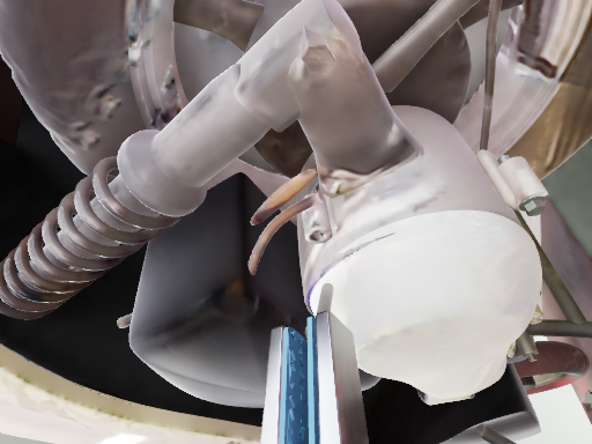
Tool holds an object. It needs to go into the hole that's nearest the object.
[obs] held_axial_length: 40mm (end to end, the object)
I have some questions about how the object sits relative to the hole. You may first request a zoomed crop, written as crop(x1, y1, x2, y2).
crop(240, 220, 400, 380)
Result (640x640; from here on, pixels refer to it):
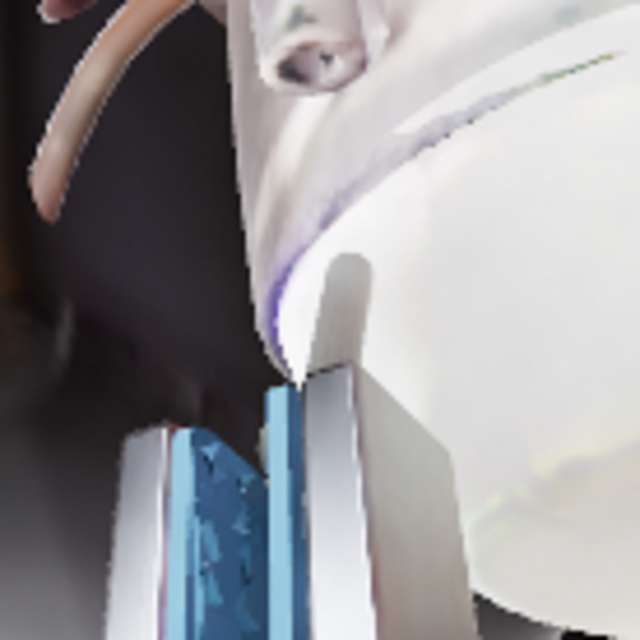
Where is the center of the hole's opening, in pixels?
[315, 68]
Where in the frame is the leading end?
[350, 269]
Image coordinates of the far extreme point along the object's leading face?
[351, 290]
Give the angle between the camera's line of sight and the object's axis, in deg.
33
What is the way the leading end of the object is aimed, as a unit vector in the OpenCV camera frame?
[0.18, -0.37, 0.91]
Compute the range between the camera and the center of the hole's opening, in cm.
19.1 cm
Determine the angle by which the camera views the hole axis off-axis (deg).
56
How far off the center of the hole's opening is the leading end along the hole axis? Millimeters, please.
30.1 mm
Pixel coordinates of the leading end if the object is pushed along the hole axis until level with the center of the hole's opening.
[319, 70]
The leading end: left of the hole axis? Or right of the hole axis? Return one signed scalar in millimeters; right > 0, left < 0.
0.5
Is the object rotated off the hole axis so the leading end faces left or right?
right
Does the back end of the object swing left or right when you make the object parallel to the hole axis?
right
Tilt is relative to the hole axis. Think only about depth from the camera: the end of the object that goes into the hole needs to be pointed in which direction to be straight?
Toward the camera
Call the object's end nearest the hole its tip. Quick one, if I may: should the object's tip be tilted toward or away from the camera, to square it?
Toward
